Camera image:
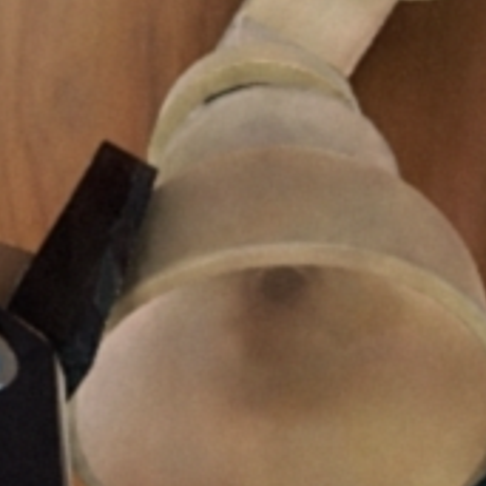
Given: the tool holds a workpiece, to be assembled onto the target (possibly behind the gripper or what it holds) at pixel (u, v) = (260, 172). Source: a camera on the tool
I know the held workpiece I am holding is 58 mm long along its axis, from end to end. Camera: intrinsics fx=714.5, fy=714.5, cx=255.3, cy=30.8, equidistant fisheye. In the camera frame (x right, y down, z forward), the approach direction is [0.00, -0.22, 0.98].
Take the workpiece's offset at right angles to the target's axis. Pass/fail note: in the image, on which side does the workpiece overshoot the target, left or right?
Right

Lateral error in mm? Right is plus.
2.6 mm

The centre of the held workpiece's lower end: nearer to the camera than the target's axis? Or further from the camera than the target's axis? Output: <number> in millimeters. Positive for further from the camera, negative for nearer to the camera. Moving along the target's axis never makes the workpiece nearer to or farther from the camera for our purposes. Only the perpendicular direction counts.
1.9

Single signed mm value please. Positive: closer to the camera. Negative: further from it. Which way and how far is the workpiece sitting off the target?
-1.9

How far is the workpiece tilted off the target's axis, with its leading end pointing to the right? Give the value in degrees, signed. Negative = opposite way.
0

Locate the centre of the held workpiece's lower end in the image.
(276, 199)

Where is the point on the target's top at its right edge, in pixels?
(375, 167)

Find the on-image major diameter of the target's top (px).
227 px

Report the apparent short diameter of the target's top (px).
207 px

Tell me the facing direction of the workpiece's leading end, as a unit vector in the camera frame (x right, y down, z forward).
[0.01, -0.21, 0.98]

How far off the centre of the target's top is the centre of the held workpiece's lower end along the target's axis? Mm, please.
7.3 mm

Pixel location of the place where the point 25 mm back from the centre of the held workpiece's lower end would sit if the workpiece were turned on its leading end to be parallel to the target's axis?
(280, 278)

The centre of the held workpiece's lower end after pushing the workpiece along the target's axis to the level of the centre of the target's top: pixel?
(275, 181)
